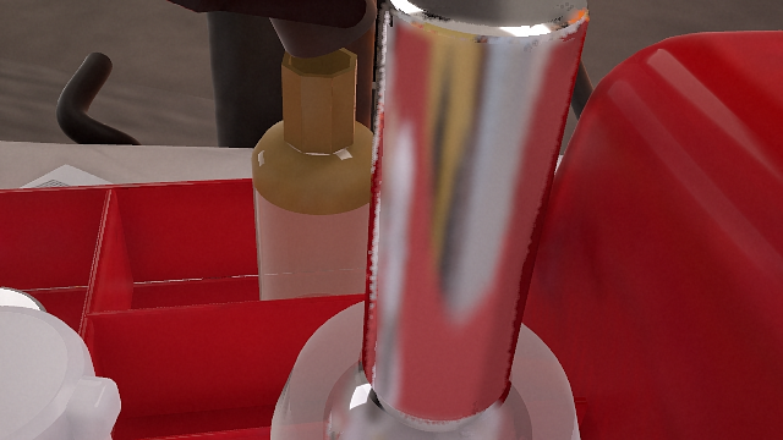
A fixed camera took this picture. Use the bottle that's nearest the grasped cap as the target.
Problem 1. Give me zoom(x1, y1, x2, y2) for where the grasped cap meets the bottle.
zoom(250, 0, 410, 160)
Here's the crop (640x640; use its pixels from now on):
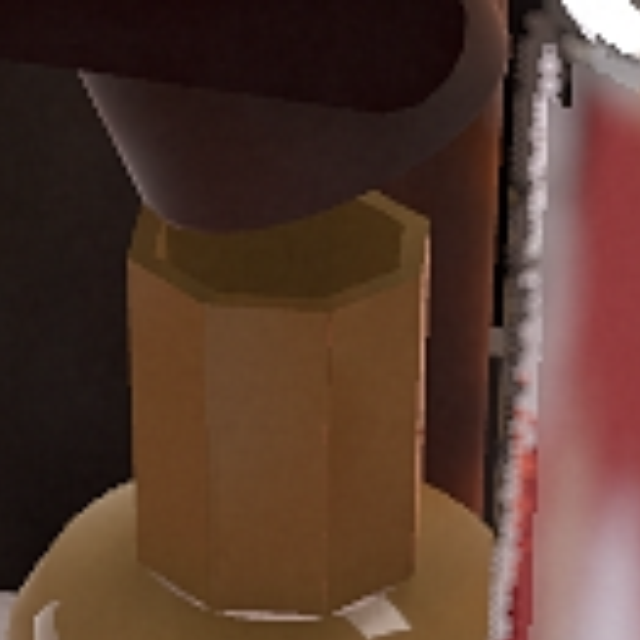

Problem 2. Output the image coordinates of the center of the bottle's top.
[278, 238]

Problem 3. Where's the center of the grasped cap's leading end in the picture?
[330, 127]

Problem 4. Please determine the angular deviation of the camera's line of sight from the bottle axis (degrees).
63 degrees

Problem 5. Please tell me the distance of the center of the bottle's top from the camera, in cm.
18.4 cm

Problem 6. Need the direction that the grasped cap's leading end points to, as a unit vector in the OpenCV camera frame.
[0.35, 0.72, 0.60]

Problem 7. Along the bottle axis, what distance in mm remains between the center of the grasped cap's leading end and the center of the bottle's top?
6.7 mm

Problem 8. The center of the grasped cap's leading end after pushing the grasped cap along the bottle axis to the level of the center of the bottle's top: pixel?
[329, 237]

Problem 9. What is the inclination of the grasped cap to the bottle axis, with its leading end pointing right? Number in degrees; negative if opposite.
24

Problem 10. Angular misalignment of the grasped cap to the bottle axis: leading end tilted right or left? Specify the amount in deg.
right, 24 degrees

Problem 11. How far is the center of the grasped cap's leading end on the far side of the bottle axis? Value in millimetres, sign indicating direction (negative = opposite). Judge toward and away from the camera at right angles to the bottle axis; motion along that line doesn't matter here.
0.3

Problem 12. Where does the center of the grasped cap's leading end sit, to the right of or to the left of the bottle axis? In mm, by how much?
right, 2.8 mm

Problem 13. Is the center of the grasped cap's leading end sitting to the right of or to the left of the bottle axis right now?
right
